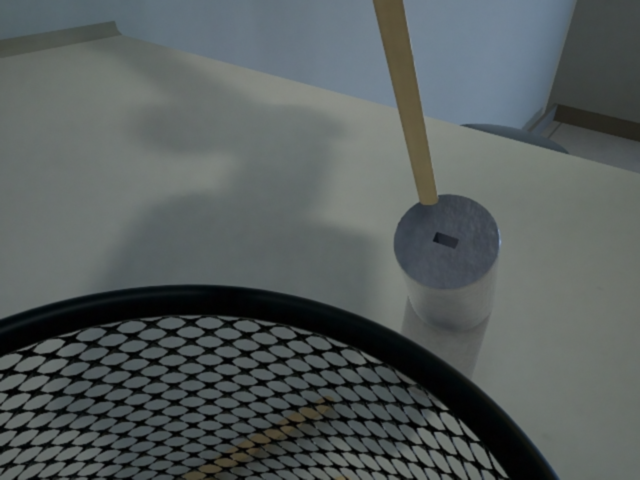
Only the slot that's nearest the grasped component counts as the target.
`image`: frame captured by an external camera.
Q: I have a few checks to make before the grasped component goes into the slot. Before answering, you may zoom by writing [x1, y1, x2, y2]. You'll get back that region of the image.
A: [380, 130, 510, 260]
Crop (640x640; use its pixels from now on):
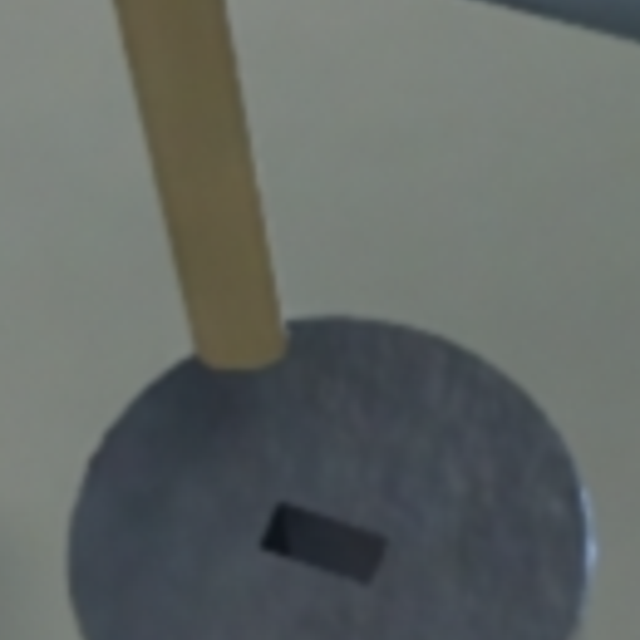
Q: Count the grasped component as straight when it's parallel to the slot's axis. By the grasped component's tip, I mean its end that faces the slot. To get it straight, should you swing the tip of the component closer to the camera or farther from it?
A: farther
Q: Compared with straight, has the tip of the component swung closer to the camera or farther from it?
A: closer
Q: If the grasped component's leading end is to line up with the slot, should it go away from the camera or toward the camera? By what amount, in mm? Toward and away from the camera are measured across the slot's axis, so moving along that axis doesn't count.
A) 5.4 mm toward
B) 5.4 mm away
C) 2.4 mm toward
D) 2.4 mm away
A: A
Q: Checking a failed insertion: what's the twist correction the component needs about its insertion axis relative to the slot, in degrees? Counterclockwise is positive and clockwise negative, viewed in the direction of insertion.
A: -25.4°
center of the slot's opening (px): (324, 543)
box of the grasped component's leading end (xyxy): [201, 345, 288, 374]
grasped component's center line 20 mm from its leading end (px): (204, 162)
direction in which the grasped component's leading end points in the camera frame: [0.25, 0.42, 0.87]
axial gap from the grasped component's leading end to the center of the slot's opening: 13.7 mm
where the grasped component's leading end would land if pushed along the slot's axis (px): (261, 465)
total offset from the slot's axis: 6.1 mm
